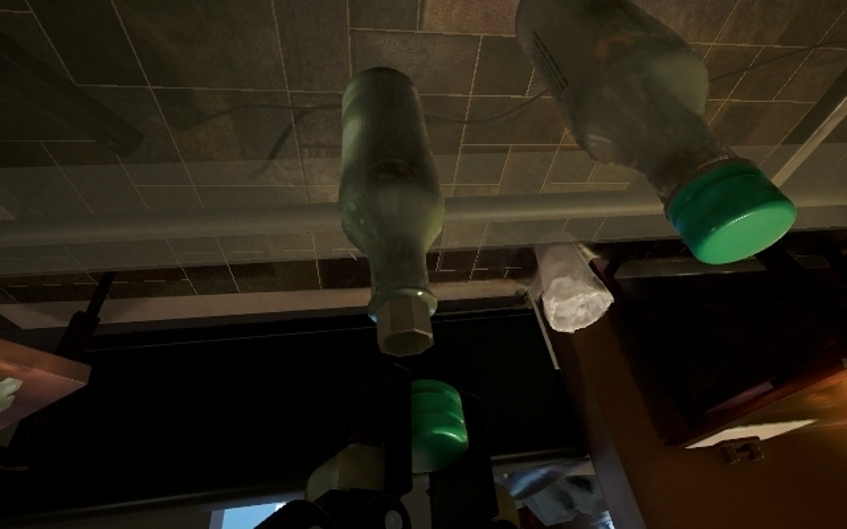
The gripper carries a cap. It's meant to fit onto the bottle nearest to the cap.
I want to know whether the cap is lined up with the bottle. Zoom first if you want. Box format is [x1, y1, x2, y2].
[300, 250, 540, 490]
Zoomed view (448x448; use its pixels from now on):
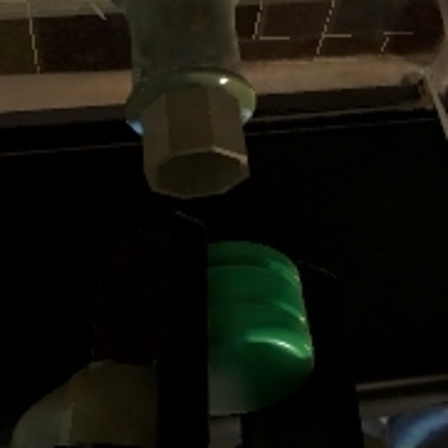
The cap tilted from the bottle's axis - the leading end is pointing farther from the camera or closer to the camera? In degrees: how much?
Farther, 14°
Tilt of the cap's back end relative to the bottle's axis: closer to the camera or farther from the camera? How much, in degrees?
Closer, 14°
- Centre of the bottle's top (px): (198, 174)
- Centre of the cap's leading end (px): (225, 285)
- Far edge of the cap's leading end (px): (229, 326)
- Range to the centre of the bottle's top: 14.6 cm
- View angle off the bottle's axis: 62°
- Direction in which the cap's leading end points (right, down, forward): [-0.10, -0.61, 0.79]
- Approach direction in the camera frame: [-0.12, -0.77, 0.62]
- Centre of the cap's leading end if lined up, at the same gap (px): (209, 284)
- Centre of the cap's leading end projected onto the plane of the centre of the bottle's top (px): (212, 176)
